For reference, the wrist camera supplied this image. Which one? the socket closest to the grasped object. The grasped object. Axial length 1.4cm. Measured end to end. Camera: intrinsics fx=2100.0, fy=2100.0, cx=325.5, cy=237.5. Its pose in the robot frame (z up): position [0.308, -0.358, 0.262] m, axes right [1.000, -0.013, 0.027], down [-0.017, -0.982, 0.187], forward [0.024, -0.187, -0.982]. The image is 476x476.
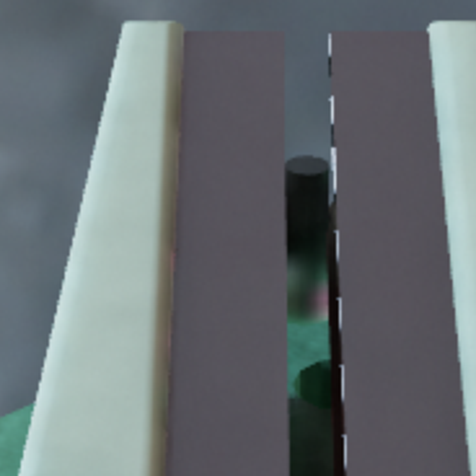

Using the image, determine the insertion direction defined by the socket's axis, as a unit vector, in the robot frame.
[0.00, -0.96, -0.28]
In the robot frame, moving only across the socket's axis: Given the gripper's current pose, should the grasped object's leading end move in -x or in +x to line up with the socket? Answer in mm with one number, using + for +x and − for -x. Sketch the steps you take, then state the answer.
Move right ≈ 3.3 mm, along [1.00, -0.01, 0.02]
Move away from the camera ≈ -5.2 mm, along [0.03, 0.28, -0.96]
x: 3.3 × 1.0 + -5.2 × 0.03 = 3.1 mm
=> 3.1
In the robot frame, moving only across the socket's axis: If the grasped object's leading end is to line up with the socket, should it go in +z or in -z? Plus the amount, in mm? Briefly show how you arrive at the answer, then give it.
Move right ≈ 3.3 mm, along [1.00, -0.01, 0.02]
Move away from the camera ≈ -5.2 mm, along [0.03, 0.28, -0.96]
z: 3.3 × 0.02 + -5.2 × -0.96 = 5.1 mm
=> 5.1 mm +z
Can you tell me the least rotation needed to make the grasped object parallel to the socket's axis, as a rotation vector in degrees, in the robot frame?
[0, -1, 2]
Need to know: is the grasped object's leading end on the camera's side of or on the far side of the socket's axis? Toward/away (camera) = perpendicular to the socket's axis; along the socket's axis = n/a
far side
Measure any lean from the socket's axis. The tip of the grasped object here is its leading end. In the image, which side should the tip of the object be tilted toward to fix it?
Right
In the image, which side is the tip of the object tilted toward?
Left
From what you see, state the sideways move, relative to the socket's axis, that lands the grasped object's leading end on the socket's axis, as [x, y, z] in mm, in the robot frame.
[3.2, -1.5, 5.0]
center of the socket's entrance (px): [344, 384]
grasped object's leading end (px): [303, 312]
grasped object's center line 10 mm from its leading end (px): [306, 204]
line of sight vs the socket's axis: 59°
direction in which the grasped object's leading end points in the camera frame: [-0.03, 0.89, 0.46]
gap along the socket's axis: 3.9 mm
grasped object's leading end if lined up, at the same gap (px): [344, 343]
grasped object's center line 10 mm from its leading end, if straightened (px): [302, 204]
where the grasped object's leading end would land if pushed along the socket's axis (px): [303, 352]
